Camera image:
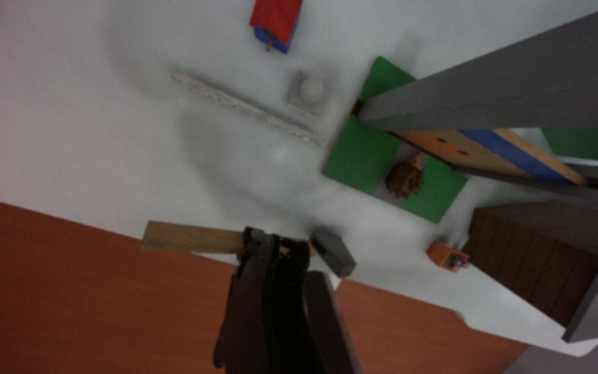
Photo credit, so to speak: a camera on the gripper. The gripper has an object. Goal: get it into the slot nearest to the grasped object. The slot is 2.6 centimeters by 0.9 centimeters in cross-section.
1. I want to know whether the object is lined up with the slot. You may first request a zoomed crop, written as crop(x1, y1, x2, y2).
crop(270, 190, 370, 290)
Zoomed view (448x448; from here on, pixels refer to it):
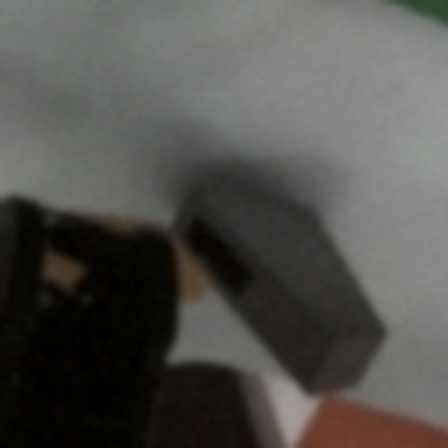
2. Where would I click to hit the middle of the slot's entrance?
(216, 254)
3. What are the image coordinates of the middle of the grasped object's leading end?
(179, 260)
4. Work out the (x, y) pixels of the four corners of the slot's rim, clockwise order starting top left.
(196, 212), (253, 273), (238, 300), (183, 237)
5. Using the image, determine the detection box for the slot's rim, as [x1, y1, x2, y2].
[183, 212, 253, 300]
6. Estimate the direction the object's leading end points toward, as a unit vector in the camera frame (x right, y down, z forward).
[0.75, 0.27, 0.60]
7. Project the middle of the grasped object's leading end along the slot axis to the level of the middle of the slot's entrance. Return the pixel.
(236, 256)
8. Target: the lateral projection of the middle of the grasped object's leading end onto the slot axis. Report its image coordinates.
(160, 258)
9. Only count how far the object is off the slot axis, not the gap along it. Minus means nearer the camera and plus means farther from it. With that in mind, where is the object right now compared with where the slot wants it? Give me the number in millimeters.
-7 mm
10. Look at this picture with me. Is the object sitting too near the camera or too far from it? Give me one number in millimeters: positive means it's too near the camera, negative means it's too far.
+7 mm
